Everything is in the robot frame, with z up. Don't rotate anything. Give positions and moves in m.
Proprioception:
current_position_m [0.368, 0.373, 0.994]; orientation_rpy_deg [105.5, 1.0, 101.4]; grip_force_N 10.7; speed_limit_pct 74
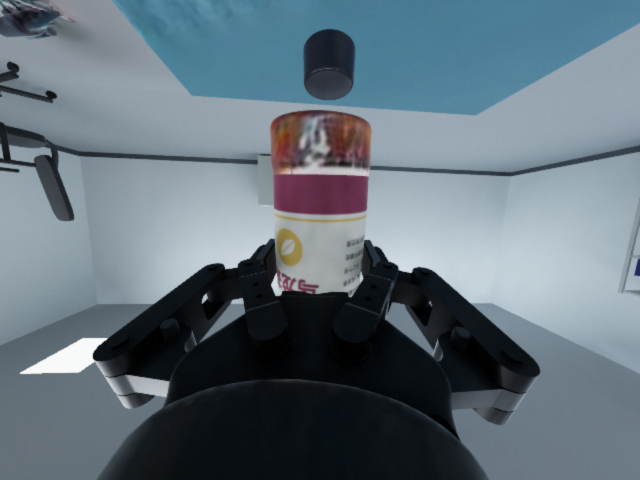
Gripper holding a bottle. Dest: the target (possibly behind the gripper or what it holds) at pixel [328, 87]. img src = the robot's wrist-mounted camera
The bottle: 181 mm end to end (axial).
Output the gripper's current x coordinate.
0.368

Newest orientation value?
[105.5, 1.0, 101.4]
